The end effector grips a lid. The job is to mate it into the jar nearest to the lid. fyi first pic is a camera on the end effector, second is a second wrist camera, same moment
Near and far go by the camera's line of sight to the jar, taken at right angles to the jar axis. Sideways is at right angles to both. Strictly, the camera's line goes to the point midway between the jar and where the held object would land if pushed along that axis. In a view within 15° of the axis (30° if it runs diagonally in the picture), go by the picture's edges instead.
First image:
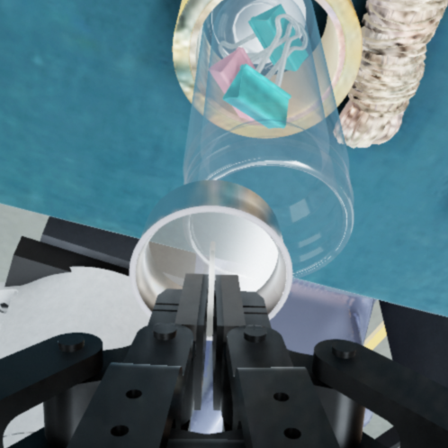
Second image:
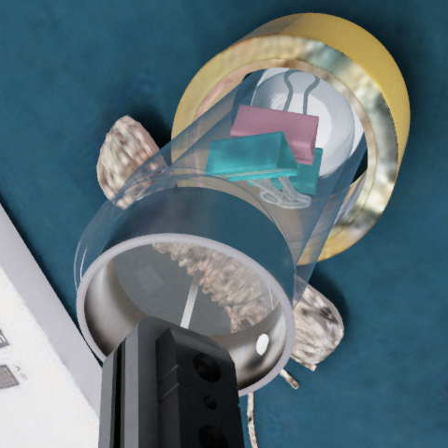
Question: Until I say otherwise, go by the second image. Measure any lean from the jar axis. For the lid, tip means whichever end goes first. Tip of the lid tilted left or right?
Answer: Left
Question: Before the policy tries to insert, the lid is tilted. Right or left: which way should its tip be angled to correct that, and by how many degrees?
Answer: Right, 13 degrees
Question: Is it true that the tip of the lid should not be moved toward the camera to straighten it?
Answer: Yes
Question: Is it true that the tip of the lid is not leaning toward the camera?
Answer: No
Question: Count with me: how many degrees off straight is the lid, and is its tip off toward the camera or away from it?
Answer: 2 degrees, toward the camera.
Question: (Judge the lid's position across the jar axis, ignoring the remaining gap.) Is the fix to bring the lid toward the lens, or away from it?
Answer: Away from the lens, 19.4 mm.
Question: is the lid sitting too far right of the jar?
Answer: yes
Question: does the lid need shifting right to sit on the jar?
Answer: no
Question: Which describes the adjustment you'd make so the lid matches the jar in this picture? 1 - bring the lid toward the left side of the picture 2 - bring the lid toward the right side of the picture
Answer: 1
